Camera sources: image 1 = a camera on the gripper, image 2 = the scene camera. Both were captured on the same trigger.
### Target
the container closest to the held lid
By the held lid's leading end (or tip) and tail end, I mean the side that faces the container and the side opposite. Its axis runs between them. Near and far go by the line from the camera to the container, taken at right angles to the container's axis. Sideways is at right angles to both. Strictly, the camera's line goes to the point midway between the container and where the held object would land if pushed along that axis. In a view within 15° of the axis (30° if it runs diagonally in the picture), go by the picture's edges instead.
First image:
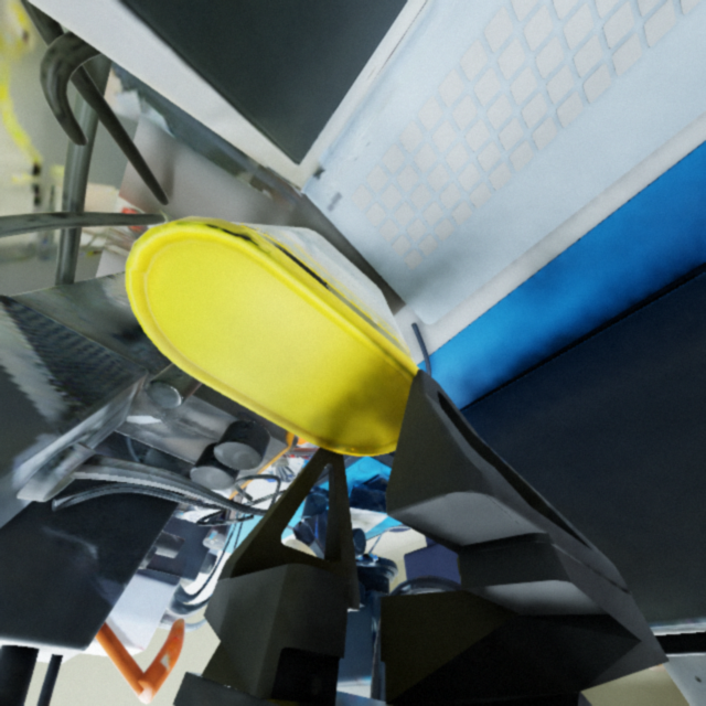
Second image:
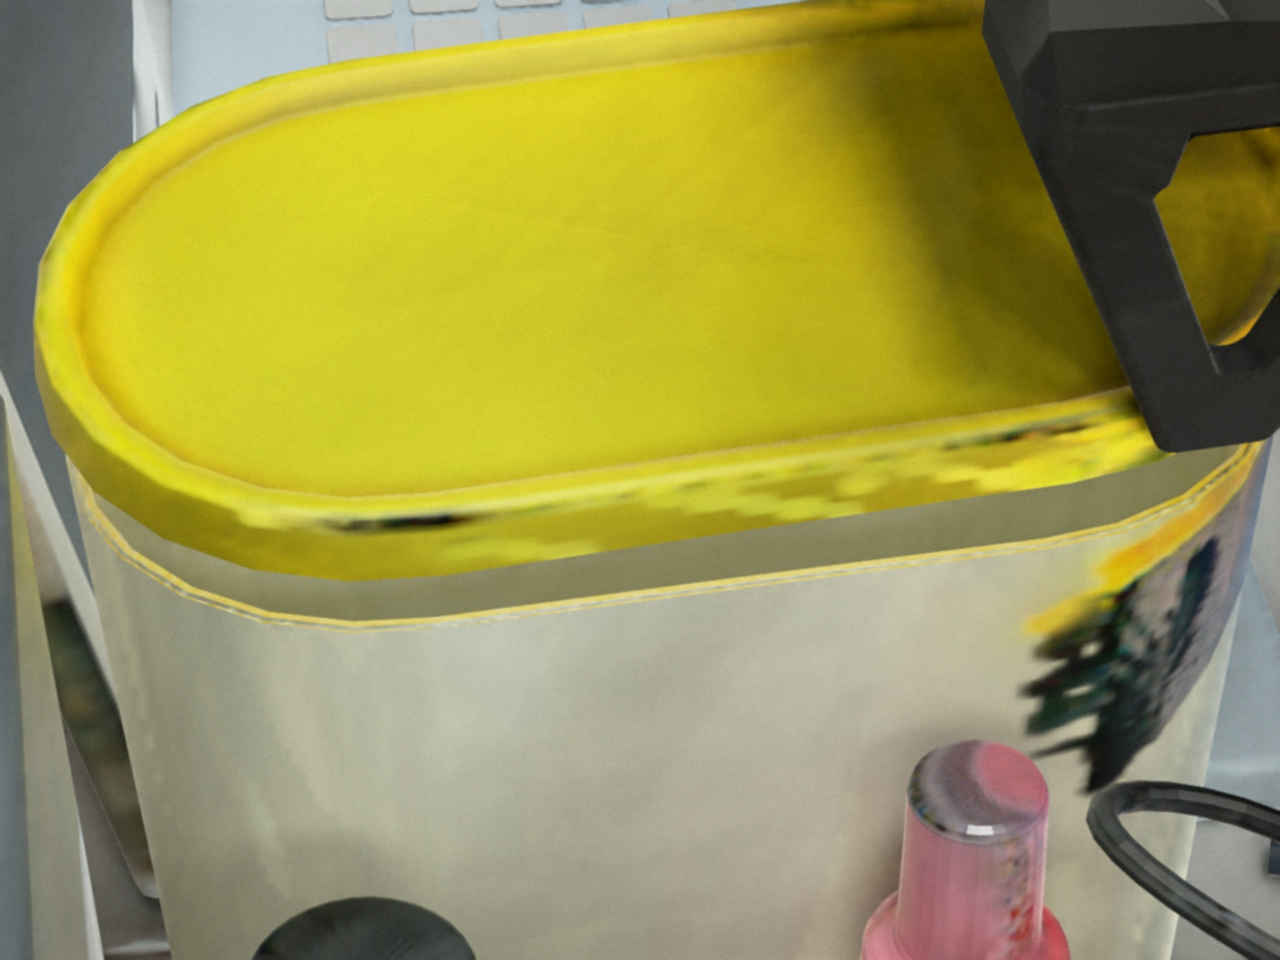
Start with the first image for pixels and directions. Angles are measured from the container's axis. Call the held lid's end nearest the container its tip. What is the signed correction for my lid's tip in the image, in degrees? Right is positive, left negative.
-2.3°
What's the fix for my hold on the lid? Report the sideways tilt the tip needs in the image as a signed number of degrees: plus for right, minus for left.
-2.3°
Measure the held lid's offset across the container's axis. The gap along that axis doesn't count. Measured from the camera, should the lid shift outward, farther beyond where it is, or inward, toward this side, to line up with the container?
Inward
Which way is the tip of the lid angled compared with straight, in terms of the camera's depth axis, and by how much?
Toward the camera, 4.9°
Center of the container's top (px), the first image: (305, 347)
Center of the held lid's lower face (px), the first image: (299, 362)
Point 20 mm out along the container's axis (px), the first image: (297, 365)
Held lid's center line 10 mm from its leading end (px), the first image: (293, 374)
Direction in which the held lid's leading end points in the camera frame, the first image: [0.10, -0.56, 0.82]
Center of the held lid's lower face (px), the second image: (686, 292)
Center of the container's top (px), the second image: (679, 381)
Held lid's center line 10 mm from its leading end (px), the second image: (686, 233)
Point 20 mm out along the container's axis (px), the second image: (679, 258)
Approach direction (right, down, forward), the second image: [0.01, 0.77, 0.64]
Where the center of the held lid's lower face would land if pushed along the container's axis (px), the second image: (686, 385)
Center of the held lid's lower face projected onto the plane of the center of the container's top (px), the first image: (305, 349)
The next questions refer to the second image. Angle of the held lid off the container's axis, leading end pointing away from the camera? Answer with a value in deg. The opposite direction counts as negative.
+5.4
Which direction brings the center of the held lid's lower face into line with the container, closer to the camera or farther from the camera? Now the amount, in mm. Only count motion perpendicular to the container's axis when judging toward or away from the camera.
Farther, 0.9 mm
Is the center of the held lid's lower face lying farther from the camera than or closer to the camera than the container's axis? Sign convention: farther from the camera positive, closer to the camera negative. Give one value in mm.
-0.9
